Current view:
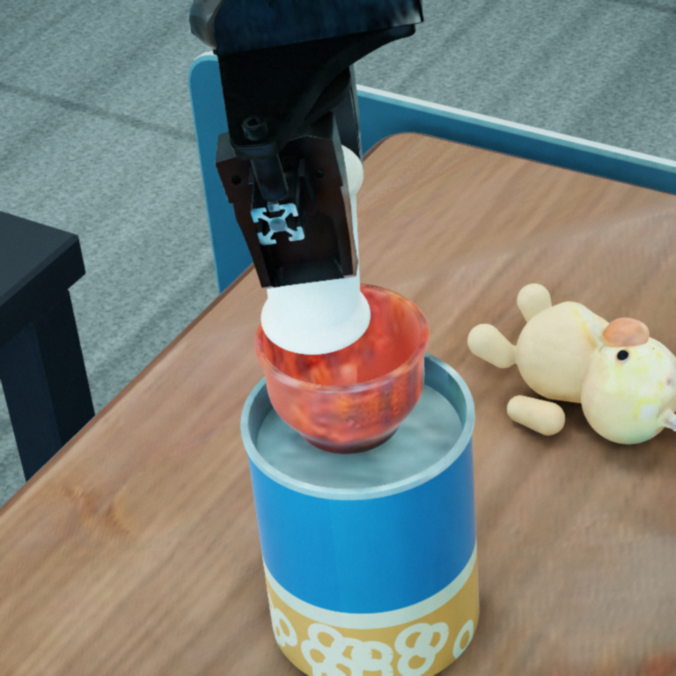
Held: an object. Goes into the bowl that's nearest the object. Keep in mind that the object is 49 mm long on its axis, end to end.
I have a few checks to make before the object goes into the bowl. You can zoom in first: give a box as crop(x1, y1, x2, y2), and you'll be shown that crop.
crop(70, 120, 460, 510)
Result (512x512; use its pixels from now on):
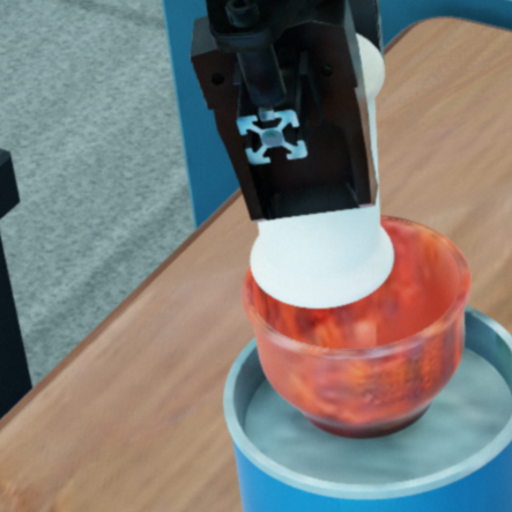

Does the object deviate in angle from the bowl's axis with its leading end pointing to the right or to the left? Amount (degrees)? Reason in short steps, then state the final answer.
Leading end at (322, 260)
10 mm back along its center line: (319, 223)
If it were straight, that would be at (318, 221)
The difference has a component of 1.2 px to the right
At about 4.95 px/mm, that's 1.2 / 4.95 = 0.2 mm
Its tail end leans asin(0.2 / 10) = 1° that way, so its leading end points to the left
Answer: 1 deg left

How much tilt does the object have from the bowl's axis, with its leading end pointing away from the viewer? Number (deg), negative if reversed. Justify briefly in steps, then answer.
Leading end at (322, 260)
10 mm back along its center line: (319, 223)
If it were straight, that would be at (318, 221)
The difference has a component of 2.0 px toward the viewer
At about 2.94 px/mm, that's 2.0 / 2.94 = 0.7 mm
Its tail end leans asin(0.7 / 10) = 4° that way, so its leading end points away from the viewer
Answer: 4

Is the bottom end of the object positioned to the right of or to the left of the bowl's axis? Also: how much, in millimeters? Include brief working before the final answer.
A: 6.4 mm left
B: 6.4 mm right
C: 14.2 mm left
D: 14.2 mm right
Leading end at (322, 260), bowl at (355, 281)
Gap along the axis ≈ 3.0 mm
Pushed straight in, it lands at (323, 272)
Its miss has a component of 31.1 px to the left
Scale that way ≈ 4.88 px/mm
Offset = 31.1 / 4.88 = 6.4 mm
Answer: A

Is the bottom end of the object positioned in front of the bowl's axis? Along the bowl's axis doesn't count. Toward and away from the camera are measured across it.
No

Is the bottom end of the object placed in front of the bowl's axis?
No

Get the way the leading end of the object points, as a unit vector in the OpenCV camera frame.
[0.05, 0.74, 0.67]

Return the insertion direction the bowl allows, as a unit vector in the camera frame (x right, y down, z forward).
[0.08, 0.78, 0.62]

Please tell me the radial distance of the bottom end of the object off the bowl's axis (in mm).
7.5
